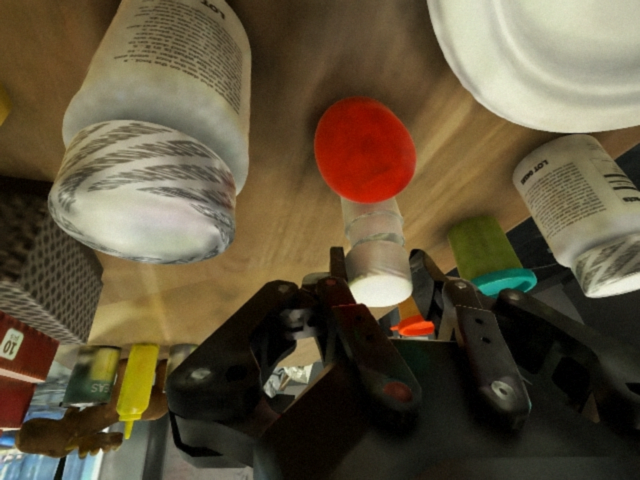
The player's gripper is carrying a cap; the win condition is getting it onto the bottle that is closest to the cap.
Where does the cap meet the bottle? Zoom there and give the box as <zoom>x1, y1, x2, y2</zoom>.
<zoom>310, 190, 430, 310</zoom>
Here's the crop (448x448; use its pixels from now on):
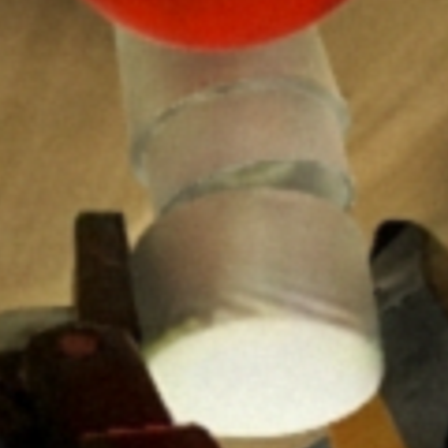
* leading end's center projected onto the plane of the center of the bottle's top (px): (235, 208)
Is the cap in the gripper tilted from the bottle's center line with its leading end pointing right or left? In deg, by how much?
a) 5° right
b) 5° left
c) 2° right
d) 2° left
a
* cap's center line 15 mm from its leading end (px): (256, 352)
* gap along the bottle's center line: 8 mm
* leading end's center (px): (246, 260)
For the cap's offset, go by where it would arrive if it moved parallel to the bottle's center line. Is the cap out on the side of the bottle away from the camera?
No
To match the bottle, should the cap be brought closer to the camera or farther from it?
Farther
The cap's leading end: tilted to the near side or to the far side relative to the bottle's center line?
far side
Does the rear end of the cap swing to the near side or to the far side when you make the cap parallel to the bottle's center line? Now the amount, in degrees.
far side, 9°
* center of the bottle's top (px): (254, 214)
